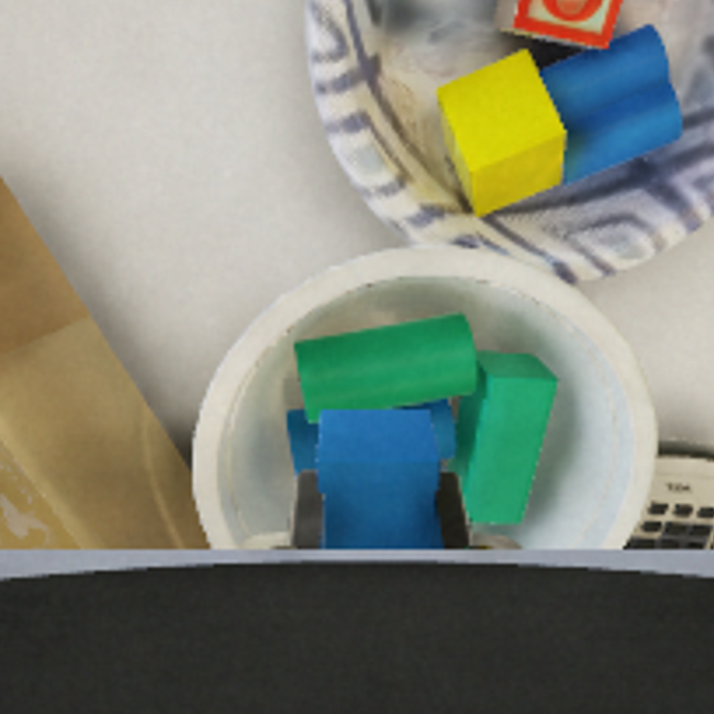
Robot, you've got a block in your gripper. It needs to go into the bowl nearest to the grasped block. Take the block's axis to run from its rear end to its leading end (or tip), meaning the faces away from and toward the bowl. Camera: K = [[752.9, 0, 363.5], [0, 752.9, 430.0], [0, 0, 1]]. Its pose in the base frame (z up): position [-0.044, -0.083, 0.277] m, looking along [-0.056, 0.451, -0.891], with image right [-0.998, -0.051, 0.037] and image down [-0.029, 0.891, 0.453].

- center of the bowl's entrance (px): (424, 478)
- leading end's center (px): (373, 500)
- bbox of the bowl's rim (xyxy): [219, 276, 630, 636]
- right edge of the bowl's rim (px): (631, 447)
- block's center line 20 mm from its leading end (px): (376, 540)
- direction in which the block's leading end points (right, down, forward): [-0.02, -0.46, 0.89]
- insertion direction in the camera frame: [-0.04, -0.45, 0.89]
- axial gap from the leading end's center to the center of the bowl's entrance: 30.0 mm
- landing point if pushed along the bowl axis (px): (369, 451)

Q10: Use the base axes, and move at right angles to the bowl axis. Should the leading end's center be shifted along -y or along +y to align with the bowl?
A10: +y

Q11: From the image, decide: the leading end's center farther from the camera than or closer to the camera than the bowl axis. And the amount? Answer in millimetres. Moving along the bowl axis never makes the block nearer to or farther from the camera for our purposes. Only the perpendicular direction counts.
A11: closer, 13.6 mm

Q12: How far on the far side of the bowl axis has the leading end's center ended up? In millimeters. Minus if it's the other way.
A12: -13.6

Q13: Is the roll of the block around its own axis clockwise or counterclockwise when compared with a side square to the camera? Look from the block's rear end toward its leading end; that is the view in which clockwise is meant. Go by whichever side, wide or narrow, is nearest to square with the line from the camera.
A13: clockwise

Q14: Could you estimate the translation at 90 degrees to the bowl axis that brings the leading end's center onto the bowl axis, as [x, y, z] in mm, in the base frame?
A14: [-19.0, 10.0, 0.0]

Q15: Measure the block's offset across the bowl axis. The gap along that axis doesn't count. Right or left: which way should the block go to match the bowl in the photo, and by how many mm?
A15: Right, 16.6 mm

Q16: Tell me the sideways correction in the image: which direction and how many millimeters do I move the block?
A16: Right, 16.6 mm

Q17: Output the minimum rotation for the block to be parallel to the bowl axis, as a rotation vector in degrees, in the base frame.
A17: [0, -1, 0]

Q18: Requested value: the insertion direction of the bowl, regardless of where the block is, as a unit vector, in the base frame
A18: [0.00, 0.00, -1.00]

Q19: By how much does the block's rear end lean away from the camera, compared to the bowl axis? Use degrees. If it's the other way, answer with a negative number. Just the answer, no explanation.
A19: 0
